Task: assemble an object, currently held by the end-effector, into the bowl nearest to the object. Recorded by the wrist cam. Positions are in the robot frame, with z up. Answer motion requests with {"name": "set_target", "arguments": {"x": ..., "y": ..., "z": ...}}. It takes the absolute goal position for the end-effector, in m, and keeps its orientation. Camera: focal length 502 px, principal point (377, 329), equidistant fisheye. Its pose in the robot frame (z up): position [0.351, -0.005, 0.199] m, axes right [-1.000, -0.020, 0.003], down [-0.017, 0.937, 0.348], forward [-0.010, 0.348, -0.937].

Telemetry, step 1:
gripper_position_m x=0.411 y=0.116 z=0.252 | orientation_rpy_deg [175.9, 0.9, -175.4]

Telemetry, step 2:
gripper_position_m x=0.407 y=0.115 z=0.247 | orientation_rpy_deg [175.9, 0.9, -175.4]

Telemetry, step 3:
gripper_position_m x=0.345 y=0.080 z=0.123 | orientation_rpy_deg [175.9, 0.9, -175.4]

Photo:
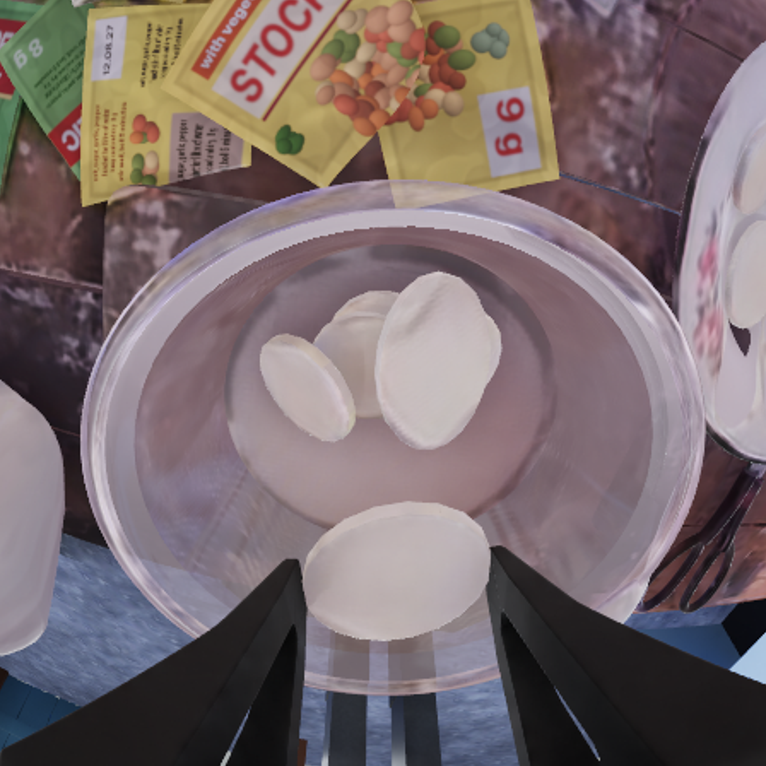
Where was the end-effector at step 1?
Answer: x=0.411 y=0.116 z=0.252
